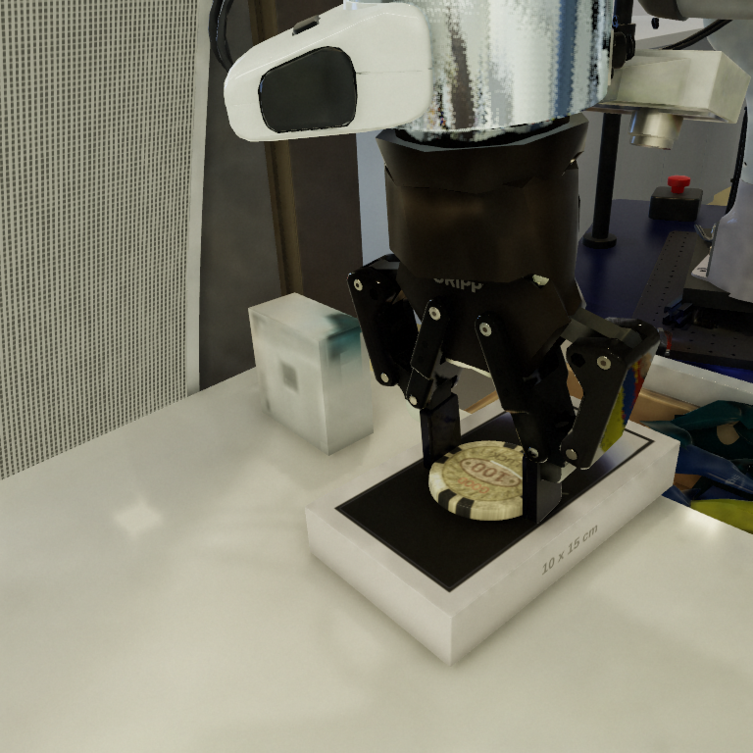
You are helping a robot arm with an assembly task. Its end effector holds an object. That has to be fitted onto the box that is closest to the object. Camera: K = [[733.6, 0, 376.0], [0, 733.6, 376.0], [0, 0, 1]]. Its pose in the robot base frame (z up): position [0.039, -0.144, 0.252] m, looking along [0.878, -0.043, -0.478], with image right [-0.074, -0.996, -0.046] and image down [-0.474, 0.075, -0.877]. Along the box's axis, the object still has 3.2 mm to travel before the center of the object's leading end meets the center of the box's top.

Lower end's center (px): (488, 483)
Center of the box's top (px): (501, 472)
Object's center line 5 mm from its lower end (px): (488, 475)
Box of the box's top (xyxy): [303, 378, 682, 618]
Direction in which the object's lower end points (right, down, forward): [0.04, 0.88, 0.46]
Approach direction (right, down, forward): [0.05, 0.88, 0.48]
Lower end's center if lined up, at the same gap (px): (501, 466)
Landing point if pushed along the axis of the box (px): (488, 489)
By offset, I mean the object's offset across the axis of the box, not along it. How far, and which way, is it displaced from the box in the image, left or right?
6 mm left
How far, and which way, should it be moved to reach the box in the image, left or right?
6 mm right
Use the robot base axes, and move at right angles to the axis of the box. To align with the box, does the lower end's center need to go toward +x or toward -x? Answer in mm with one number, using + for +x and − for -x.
13
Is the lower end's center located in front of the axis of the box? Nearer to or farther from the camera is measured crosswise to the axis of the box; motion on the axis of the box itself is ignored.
Yes
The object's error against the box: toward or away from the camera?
Toward
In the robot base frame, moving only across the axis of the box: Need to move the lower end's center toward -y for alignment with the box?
Yes
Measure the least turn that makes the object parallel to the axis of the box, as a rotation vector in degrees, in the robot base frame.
[-1, -1, 0]
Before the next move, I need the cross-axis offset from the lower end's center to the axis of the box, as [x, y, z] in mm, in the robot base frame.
[13.0, -9.3, 0.0]
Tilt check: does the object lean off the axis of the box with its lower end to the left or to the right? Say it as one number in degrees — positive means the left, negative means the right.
0
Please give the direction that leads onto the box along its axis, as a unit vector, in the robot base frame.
[0.00, 0.00, -1.00]
